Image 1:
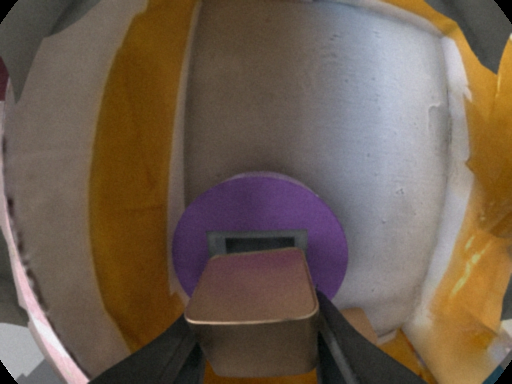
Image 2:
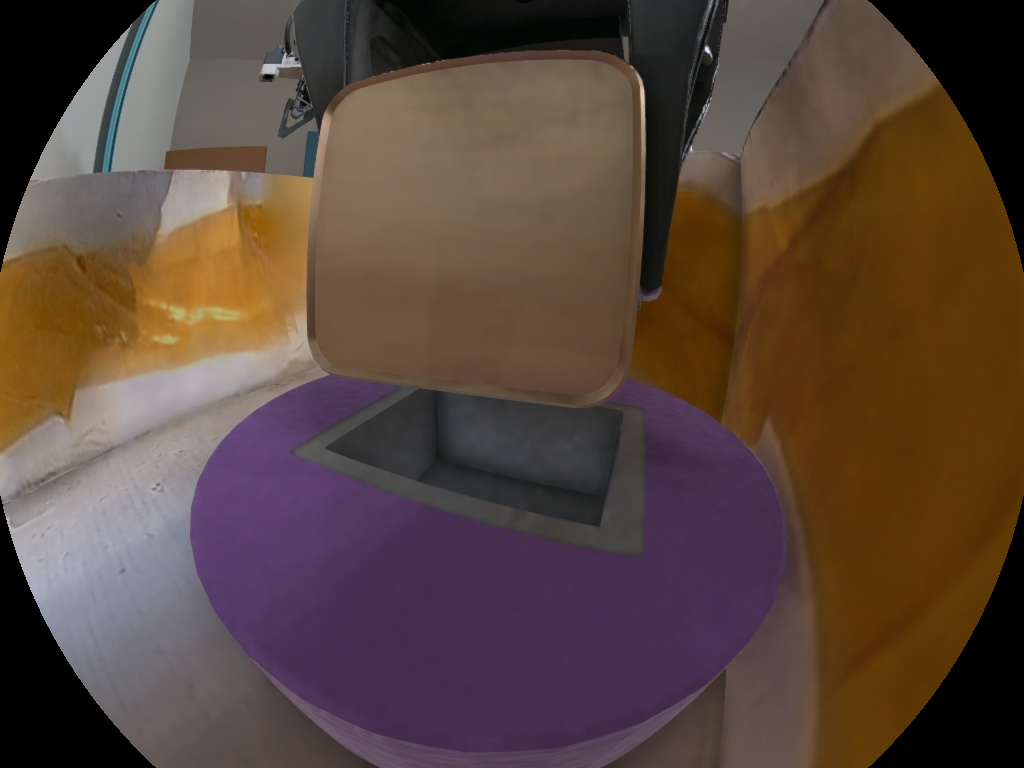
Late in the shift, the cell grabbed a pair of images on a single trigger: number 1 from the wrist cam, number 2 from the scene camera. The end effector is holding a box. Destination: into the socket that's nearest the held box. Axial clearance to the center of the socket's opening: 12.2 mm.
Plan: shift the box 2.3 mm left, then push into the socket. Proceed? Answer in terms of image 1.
Not yet. Tilt the box's tail end 4° closer to the camera, pivoting on its leading end. Roll it 6° clockwise, as seen from its tail end. Then make that move, and push it straight in.
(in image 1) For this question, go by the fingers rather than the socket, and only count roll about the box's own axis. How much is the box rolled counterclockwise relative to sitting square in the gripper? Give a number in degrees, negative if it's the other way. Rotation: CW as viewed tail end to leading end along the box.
+8
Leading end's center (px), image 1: [260, 282]
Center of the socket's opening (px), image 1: [257, 269]
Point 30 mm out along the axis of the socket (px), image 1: [253, 302]
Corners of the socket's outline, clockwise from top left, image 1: [214, 237], [299, 236], [297, 295], [222, 295]
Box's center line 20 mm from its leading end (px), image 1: [259, 308]
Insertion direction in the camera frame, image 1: [0.07, -0.18, 0.98]
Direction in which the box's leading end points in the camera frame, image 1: [0.05, -0.24, 0.97]
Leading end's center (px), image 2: [484, 364]
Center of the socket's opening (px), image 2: [492, 429]
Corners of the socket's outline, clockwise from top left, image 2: [321, 447], [436, 378], [623, 410], [610, 528]
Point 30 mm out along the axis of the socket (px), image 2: [500, 263]
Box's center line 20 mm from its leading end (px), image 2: [490, 251]
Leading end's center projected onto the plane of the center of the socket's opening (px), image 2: [482, 425]
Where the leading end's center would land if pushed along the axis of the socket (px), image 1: [261, 270]
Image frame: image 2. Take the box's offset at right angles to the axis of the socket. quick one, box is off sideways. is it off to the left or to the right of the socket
to the left
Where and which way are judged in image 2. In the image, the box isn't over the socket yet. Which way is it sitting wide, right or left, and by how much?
Left, 1.9 mm
